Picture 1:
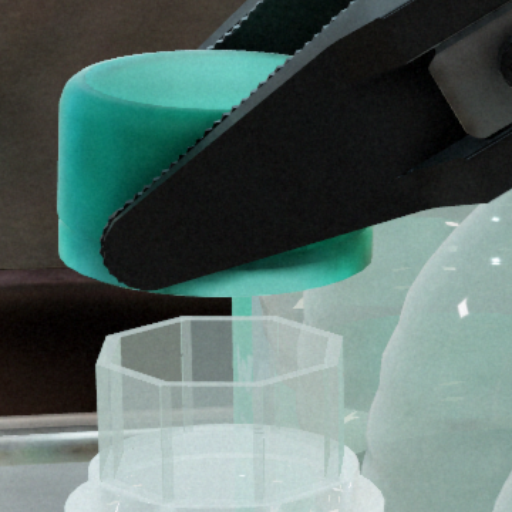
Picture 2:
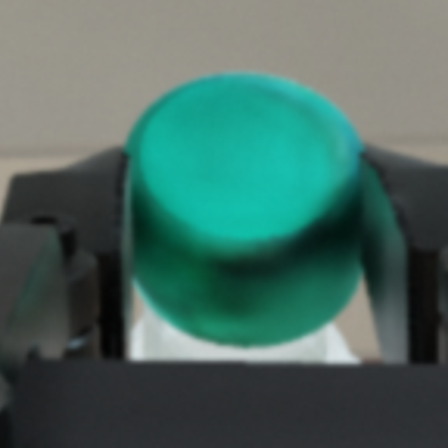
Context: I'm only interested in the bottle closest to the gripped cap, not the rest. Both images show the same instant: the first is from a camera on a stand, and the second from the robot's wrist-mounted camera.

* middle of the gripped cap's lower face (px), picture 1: (215, 256)
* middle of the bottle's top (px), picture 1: (220, 349)
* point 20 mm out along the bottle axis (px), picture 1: (216, 151)
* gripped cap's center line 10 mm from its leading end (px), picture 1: (216, 156)
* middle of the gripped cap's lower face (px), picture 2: (243, 247)
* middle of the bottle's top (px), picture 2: (236, 296)
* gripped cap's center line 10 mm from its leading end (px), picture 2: (243, 196)
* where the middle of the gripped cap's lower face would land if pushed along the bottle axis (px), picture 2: (242, 295)
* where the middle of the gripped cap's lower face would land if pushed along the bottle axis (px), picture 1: (218, 347)
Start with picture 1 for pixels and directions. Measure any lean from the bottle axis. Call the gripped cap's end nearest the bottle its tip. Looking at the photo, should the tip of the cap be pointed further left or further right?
It should be pointed further right.
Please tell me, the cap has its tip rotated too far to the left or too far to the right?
Too far to the left.
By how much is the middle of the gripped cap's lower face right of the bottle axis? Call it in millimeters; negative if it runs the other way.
-0.3
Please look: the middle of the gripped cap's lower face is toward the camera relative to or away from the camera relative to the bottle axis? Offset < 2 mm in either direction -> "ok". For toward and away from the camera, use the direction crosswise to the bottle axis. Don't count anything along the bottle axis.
ok
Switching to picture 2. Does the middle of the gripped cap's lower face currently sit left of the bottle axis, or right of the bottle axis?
right
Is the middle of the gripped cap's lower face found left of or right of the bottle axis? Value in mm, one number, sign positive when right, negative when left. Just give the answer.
0.9
